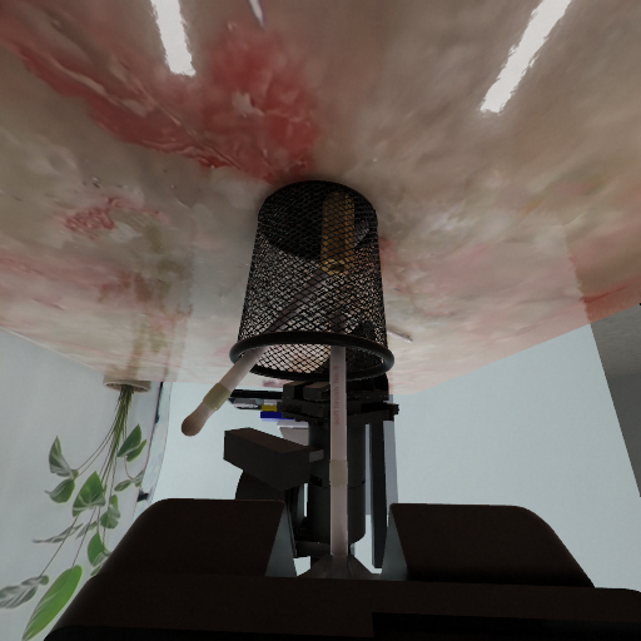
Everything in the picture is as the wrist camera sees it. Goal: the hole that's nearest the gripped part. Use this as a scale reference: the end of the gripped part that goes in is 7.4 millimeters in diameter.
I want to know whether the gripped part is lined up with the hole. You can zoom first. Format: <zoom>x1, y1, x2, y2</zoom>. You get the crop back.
<zoom>260, 210, 420, 370</zoom>
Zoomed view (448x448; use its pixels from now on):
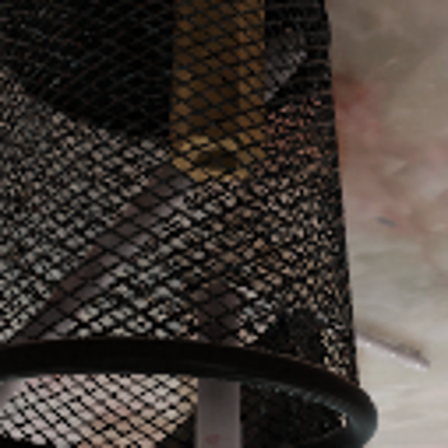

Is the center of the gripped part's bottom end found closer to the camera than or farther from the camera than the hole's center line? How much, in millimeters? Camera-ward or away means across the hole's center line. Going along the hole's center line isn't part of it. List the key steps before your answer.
Leading end at [217, 282], hole at [217, 159]
Gap along the axis ≈ 28.0 mm
Pushed straight in, it lands at [219, 145]
Its miss has a component of 13.7 px closer to the camera
Scale that way ≈ 2.76 px/mm
Offset = 13.7 / 2.76 = 5.0 mm
=> Closer, 5.0 mm

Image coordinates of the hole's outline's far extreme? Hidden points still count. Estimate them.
[216, 170]

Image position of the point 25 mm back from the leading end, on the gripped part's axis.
[218, 422]

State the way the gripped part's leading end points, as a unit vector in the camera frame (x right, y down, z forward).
[0.01, -0.96, 0.28]

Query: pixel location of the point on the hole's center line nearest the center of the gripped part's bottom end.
[215, 293]

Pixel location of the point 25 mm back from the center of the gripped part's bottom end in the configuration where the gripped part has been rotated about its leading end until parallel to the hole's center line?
[215, 419]
